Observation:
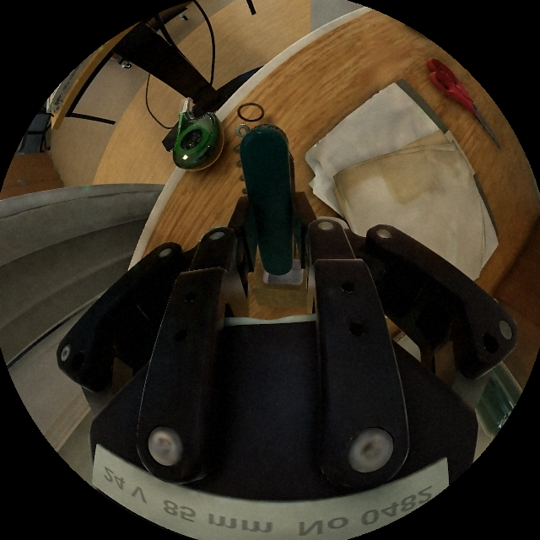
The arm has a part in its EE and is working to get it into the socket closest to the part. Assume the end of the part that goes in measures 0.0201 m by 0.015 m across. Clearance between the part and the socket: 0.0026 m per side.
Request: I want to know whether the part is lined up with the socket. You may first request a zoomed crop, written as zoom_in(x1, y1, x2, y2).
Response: zoom_in(220, 140, 390, 310)
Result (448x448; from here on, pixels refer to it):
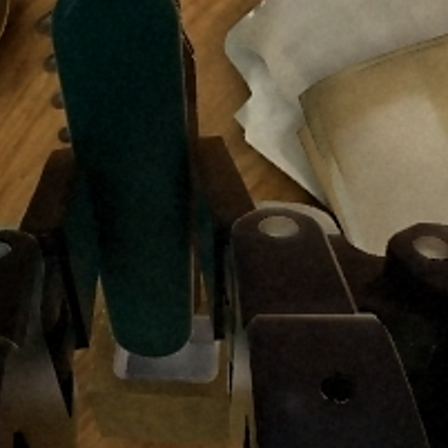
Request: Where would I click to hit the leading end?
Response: (155, 339)
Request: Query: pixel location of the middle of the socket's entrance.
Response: (167, 346)
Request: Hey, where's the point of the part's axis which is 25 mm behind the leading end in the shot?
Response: (146, 268)
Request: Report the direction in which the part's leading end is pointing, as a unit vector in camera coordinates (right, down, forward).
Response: [0.11, 0.62, 0.77]
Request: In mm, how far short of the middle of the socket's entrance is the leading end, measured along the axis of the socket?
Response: 4.1 mm
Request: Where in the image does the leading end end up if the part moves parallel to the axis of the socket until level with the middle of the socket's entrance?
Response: (156, 348)
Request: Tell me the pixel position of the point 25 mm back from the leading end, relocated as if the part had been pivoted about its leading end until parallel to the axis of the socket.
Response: (148, 271)
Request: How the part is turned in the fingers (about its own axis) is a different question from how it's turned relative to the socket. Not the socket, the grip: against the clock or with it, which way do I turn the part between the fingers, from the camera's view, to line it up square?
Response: against
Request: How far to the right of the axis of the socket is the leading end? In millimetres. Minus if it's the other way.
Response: -3.0
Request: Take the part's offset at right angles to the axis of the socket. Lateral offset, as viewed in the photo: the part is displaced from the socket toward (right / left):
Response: Left
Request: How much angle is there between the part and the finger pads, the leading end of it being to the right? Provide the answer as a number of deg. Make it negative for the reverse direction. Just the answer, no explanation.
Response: 0
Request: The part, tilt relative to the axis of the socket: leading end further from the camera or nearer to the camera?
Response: Nearer
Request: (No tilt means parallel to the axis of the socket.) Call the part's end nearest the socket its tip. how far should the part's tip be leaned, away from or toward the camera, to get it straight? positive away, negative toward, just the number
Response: +2°
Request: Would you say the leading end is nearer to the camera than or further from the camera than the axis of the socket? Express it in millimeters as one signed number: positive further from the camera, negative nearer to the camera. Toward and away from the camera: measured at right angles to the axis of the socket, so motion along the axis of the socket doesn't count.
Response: -0.4
